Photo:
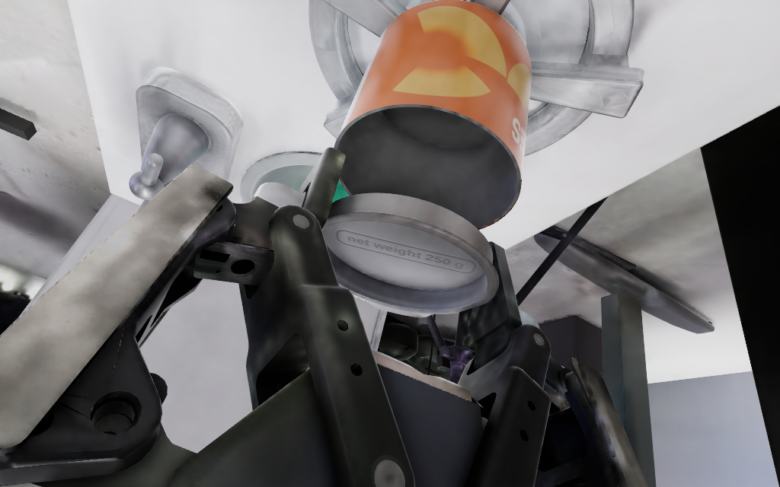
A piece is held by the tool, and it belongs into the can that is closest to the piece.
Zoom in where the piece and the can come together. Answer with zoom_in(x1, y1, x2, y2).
zoom_in(230, 20, 570, 360)
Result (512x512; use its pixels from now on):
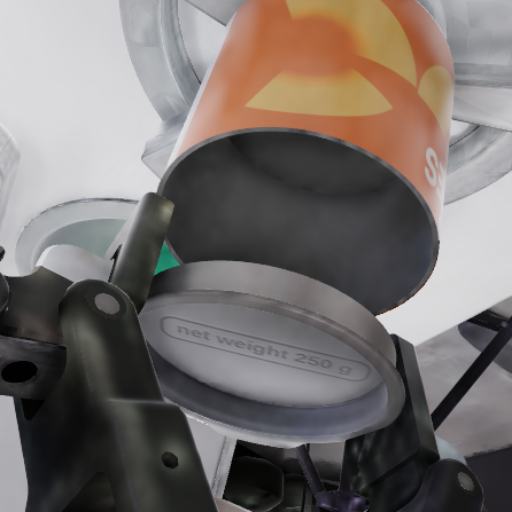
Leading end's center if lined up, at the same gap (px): (272, 316)
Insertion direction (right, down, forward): [0.23, -0.83, 0.50]
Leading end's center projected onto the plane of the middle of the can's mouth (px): (279, 273)
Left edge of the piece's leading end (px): (133, 312)
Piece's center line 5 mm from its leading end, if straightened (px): (256, 363)
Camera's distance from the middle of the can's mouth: 14.3 cm
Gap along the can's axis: 21 mm
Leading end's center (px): (260, 344)
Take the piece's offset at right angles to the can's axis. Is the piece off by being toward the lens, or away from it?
Away from the lens, 13 mm.
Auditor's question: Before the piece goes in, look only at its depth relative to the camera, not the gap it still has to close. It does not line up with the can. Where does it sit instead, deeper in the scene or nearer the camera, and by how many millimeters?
Deeper in the scene, 13 mm
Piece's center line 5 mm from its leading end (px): (256, 363)
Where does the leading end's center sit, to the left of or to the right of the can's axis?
Left
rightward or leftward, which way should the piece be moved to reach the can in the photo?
rightward
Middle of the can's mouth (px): (291, 241)
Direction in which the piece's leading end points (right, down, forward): [0.23, -0.84, 0.49]
